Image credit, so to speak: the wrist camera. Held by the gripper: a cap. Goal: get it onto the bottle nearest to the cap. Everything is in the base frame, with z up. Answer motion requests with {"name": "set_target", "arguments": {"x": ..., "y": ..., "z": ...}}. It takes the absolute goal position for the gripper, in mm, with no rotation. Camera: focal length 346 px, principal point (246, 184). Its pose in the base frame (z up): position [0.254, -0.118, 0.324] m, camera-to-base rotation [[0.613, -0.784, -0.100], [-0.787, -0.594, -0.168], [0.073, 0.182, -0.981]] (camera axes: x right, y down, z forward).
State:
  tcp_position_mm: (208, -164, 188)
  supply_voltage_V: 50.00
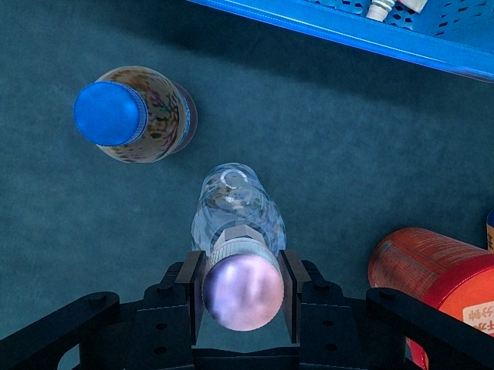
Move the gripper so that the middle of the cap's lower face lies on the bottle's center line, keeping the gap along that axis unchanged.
{"name": "set_target", "arguments": {"x": 209, "y": -164, "z": 188}}
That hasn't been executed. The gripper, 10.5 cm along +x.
{"name": "set_target", "arguments": {"x": 313, "y": -164, "z": 188}}
